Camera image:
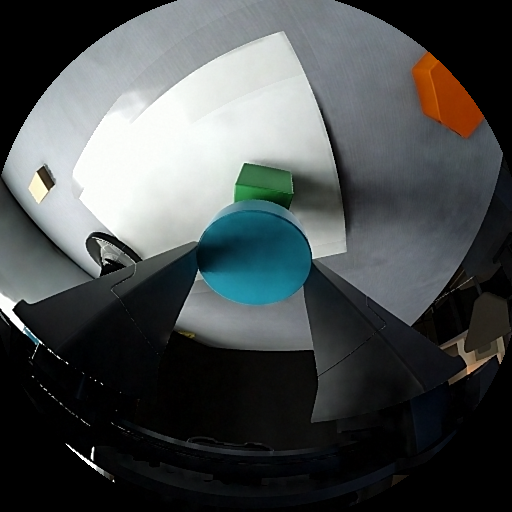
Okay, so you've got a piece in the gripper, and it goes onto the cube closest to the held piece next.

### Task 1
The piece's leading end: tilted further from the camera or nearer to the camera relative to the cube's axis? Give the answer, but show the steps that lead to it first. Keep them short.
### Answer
Leading end at (255, 249)
10 mm back along its center line: (253, 261)
If it were straight, that would be at (252, 265)
The difference has a component of 3.7 px nearer to the camera
At about 1.29 px/mm, that's 3.7 / 1.29 = 2.9 mm
Its back end leans asin(2.9 / 10) = 17° that way, so its leading end points further from the camera
=> further

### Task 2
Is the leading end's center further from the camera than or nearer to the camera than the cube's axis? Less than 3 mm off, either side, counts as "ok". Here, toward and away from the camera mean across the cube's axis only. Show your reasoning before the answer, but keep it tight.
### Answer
Leading end at (255, 249), cube at (260, 212)
Gap along the axis ≈ 12.1 mm
Pushed straight on, it lands at (257, 232)
Its miss has a component of 20.4 px further from the camera
Scale that way ≈ 1.46 px/mm
Offset = 20.4 / 1.46 = 14.0 mm
=> further
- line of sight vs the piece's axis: 33°
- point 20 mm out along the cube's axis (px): (255, 241)
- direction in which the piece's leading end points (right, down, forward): [0.05, -0.57, 0.82]
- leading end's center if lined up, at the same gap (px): (257, 228)
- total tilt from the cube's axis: 17°
